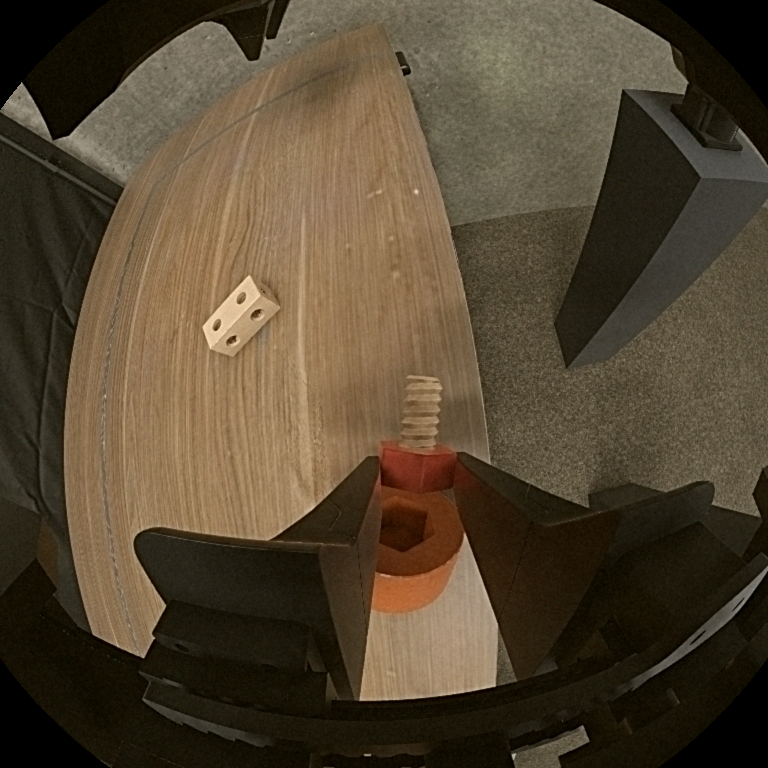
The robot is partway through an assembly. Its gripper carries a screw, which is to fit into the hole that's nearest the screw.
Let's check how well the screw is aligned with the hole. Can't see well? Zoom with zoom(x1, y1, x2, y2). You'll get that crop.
zoom(260, 290, 670, 700)
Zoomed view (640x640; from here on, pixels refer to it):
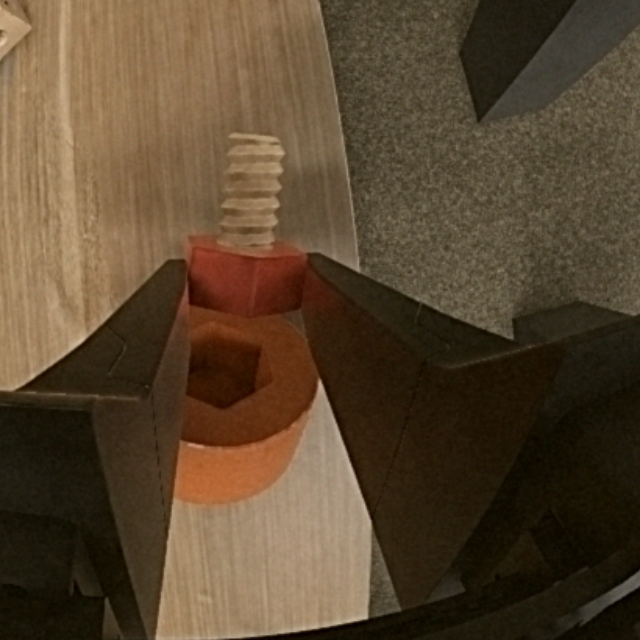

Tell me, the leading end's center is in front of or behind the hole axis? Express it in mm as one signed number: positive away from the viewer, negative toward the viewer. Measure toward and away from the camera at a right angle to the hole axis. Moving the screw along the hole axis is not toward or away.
-10.9

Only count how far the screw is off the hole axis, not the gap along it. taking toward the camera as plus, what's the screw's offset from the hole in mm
+10.9 mm

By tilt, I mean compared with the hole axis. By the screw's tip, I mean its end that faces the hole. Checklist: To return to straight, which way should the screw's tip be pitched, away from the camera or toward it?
The tip should be pitched 25° away from the camera.

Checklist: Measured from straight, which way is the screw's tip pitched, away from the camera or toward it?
The tip is pitched 25° toward the camera.
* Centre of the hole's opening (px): (217, 362)
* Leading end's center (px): (239, 299)
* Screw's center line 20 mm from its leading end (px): (249, 208)
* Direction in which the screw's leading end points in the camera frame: [-0.10, 0.99, -0.01]
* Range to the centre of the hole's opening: 14.2 cm
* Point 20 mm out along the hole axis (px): (223, 309)
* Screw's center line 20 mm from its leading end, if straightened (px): (249, 222)
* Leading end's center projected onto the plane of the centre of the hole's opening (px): (224, 393)
